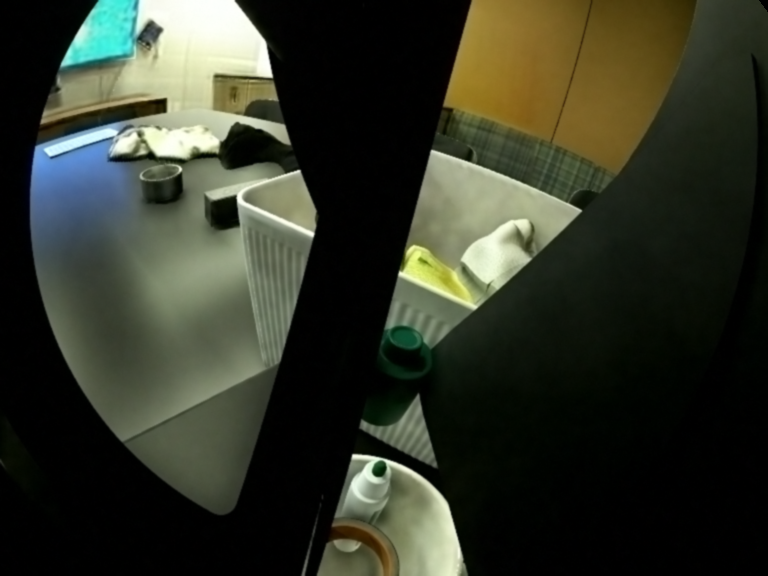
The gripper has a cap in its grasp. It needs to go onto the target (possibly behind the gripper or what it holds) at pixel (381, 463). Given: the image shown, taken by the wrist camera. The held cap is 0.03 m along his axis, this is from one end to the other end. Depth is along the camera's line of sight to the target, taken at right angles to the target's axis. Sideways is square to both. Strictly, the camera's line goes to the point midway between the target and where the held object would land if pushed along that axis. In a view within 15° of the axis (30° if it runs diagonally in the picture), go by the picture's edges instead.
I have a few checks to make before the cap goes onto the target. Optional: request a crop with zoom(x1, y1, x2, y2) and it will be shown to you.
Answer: zoom(270, 330, 450, 510)
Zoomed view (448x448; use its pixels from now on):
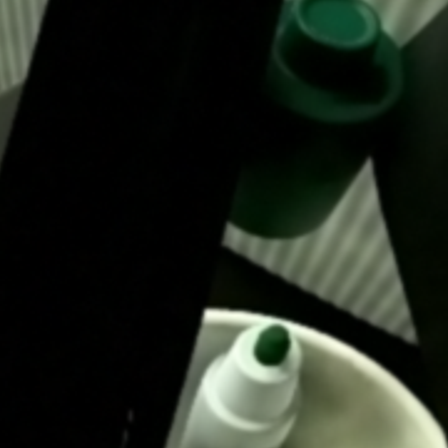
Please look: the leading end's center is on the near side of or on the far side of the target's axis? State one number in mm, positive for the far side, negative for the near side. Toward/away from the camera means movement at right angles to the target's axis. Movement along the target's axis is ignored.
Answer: 4.3
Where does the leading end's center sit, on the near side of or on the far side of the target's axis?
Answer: Far side
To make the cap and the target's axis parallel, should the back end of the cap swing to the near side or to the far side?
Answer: Near side
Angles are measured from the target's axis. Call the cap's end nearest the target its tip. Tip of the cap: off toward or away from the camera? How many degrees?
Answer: Toward, 4°
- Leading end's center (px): [270, 185]
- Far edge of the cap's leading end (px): [292, 140]
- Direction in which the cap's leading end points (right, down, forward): [-0.23, 0.82, 0.53]
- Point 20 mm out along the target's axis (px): [308, 276]
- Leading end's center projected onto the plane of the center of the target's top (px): [232, 287]
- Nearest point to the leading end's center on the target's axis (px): [327, 240]
